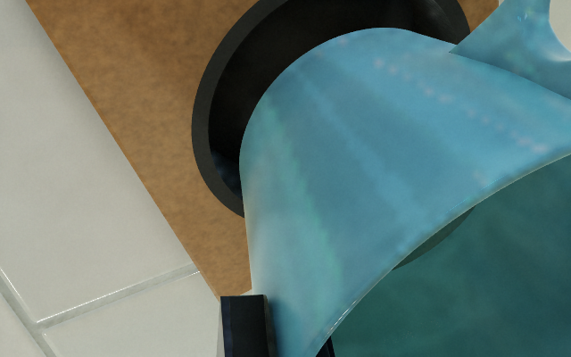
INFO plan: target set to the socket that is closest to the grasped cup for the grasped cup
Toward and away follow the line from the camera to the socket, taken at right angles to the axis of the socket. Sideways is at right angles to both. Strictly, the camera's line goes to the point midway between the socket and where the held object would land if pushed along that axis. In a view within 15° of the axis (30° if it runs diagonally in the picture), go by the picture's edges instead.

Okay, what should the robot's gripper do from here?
Move the grasped cup 2.2 mm right and 0.8 mm toward the camera. Then guide it straight in.

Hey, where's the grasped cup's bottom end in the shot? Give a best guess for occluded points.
(351, 137)

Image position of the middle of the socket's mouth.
(340, 111)

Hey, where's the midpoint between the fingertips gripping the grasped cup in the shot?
(269, 325)

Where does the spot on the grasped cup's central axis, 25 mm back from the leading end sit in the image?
(398, 196)

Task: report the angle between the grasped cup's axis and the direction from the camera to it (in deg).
43°

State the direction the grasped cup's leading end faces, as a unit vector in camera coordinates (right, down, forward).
[-0.35, -0.58, 0.74]

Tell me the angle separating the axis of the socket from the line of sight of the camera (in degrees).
41°

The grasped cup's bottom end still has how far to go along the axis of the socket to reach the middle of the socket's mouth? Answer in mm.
9.6 mm

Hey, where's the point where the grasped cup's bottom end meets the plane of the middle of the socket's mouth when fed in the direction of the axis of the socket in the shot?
(335, 118)

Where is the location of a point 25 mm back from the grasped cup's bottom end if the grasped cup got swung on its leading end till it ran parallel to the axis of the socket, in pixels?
(399, 196)
